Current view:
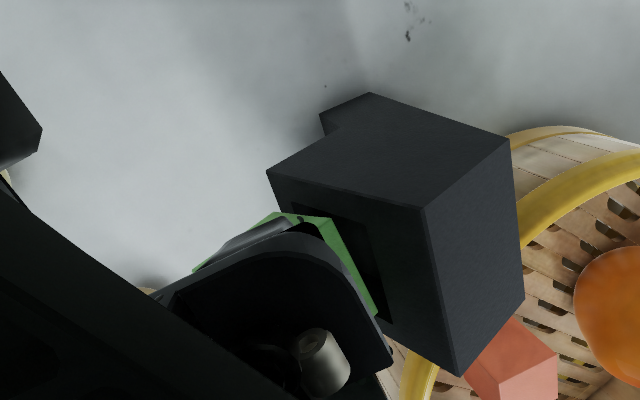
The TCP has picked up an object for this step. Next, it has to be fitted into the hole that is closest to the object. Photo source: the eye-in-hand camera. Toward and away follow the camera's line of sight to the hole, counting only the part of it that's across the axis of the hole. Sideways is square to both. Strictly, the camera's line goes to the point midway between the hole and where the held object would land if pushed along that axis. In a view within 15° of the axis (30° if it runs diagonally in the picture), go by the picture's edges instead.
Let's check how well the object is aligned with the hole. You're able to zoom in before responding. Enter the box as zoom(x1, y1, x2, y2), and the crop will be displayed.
zoom(250, 150, 500, 400)
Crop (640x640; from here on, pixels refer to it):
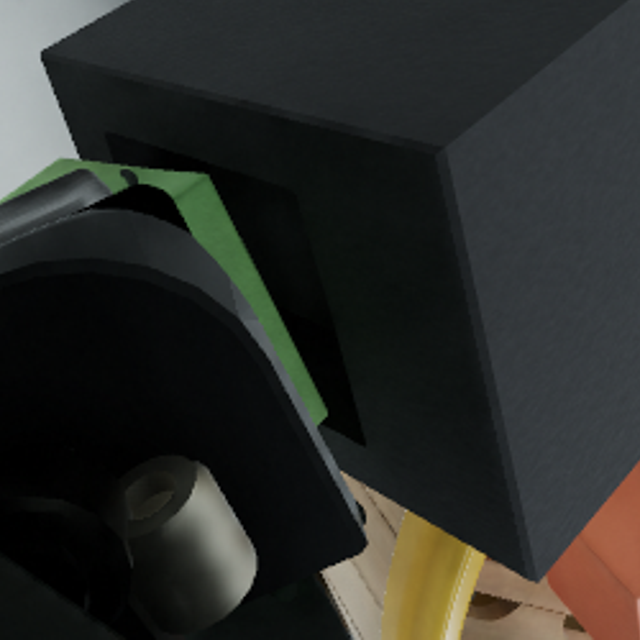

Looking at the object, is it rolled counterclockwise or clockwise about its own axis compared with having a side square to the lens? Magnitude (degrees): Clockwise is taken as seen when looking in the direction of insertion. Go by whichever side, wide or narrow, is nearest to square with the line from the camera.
29° clockwise
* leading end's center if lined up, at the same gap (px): (207, 299)
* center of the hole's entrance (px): (229, 282)
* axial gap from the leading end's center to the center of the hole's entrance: 3.8 mm

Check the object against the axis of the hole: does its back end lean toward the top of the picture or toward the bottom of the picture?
down

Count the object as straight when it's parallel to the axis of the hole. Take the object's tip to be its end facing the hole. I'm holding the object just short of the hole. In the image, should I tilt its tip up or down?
Down
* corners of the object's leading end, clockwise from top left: (60, 154), (210, 169), (336, 414), (174, 355)
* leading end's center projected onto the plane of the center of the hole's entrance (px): (211, 260)
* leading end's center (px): (190, 276)

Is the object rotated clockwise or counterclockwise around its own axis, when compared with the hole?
counterclockwise

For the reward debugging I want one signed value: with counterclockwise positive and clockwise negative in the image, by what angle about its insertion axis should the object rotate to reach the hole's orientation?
-10°
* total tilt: 4°
